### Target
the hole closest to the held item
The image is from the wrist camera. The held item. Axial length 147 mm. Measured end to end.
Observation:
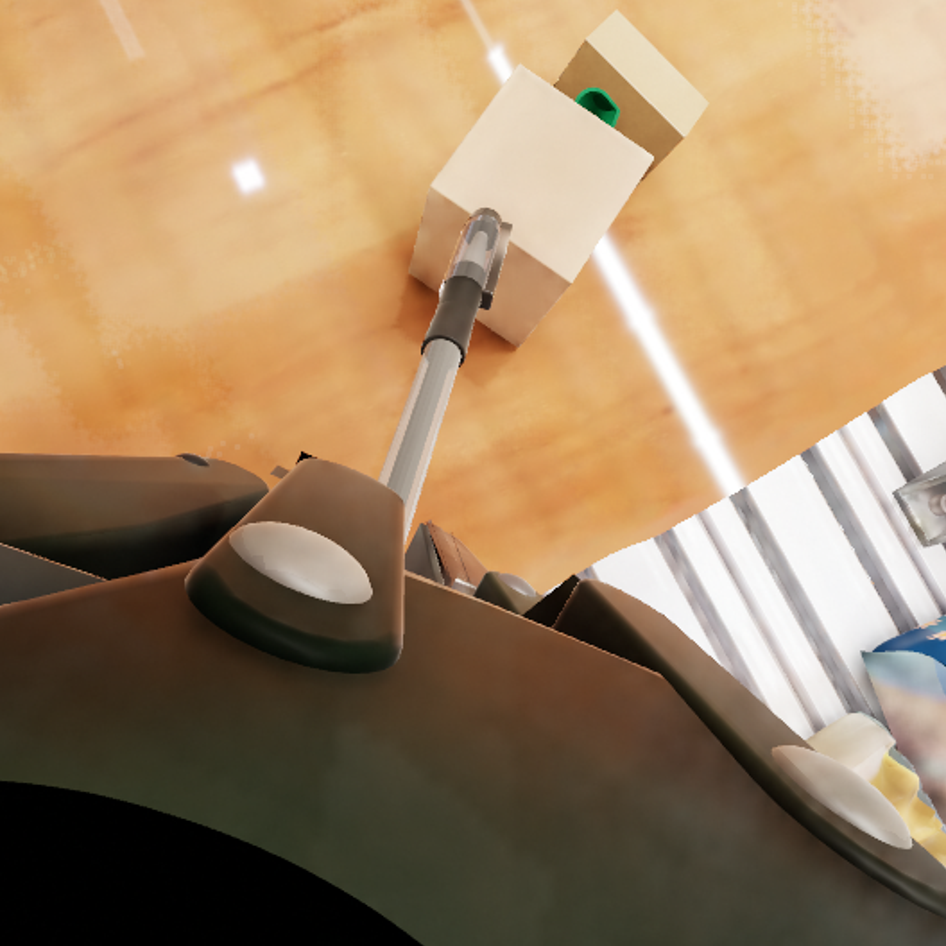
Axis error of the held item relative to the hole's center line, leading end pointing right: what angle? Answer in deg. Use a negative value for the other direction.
-17
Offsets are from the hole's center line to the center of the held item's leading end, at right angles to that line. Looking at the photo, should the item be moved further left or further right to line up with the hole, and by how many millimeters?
Further left, 3.2 mm
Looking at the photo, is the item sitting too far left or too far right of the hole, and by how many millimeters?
Too far right, 3.2 mm
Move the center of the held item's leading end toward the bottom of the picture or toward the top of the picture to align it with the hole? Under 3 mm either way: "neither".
Down
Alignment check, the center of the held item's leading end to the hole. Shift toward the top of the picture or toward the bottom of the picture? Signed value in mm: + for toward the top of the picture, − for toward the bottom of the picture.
-7.3
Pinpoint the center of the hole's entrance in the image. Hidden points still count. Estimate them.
(595, 111)
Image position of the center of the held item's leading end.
(489, 224)
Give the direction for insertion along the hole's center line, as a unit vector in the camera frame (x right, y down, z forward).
[0.52, -0.70, 0.49]
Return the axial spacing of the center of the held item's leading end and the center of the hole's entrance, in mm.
104.6
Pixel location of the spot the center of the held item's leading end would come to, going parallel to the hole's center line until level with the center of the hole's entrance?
(608, 93)
